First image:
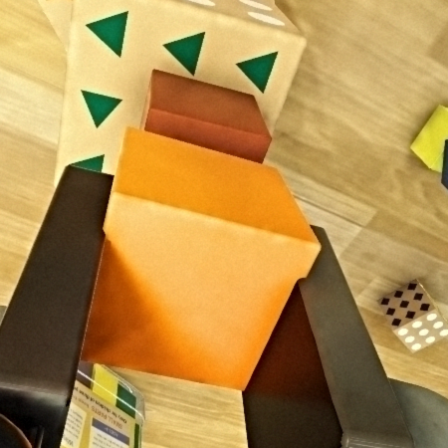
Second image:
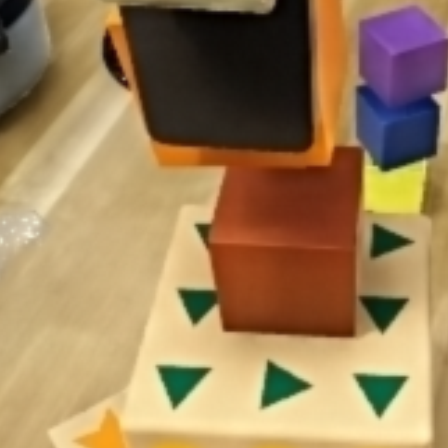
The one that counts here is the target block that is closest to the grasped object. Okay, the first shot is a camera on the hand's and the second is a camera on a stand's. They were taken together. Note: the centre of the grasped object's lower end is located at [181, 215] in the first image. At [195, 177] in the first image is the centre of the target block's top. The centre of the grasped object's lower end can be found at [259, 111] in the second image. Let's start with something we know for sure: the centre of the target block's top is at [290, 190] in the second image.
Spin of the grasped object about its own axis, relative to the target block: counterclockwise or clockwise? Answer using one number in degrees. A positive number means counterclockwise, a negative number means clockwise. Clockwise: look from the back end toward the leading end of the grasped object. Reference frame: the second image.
-2
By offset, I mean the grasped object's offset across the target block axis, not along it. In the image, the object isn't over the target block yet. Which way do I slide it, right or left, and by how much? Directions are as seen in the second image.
Right, 4 mm
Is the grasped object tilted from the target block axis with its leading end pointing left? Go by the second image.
No
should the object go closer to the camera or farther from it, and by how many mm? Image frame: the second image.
farther from the camera, 4 mm
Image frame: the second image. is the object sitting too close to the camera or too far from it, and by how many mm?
too close to the camera, 4 mm
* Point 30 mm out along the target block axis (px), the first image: [204, 265]
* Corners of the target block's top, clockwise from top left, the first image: [148, 106], [274, 137], [234, 235], [124, 212]
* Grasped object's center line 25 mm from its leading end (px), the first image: [189, 305]
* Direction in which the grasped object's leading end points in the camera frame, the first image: [-0.04, -0.52, 0.85]
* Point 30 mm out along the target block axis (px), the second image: [279, 49]
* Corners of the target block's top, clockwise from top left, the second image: [232, 139], [365, 145], [355, 249], [204, 241]
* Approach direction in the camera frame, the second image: [-0.02, 0.72, 0.69]
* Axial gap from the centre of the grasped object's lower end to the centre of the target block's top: 21 mm
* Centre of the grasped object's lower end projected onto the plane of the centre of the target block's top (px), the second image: [269, 207]
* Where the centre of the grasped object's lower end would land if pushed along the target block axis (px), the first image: [179, 159]
